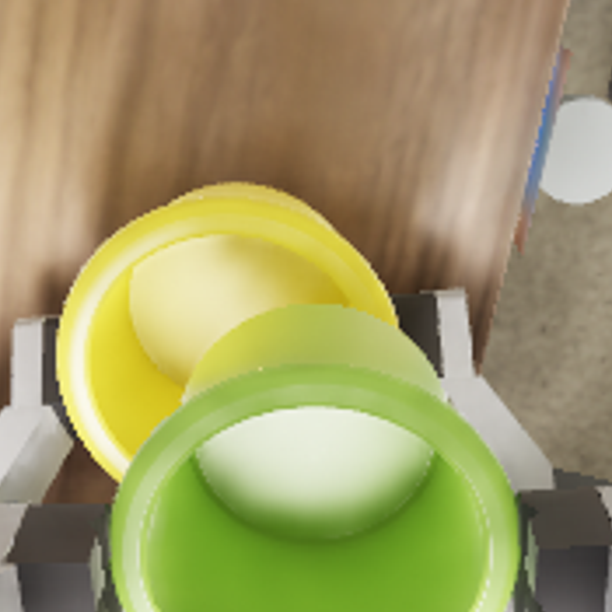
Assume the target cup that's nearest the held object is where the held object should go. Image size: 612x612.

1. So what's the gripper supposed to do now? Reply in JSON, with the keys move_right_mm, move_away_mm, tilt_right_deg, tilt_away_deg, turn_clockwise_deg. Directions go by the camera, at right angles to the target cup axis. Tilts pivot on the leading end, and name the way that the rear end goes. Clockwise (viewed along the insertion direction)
{"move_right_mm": -13.2, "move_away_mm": -0.8, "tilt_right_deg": 0, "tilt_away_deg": -1, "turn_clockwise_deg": 0}
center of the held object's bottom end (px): (314, 429)
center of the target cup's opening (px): (230, 373)
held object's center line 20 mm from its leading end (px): (315, 494)
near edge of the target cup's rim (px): (235, 235)
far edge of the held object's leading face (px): (306, 544)
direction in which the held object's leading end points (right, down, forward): [-0.03, -0.49, 0.87]
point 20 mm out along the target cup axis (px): (223, 425)
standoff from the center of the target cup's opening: 17.9 mm
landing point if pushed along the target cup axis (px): (313, 382)
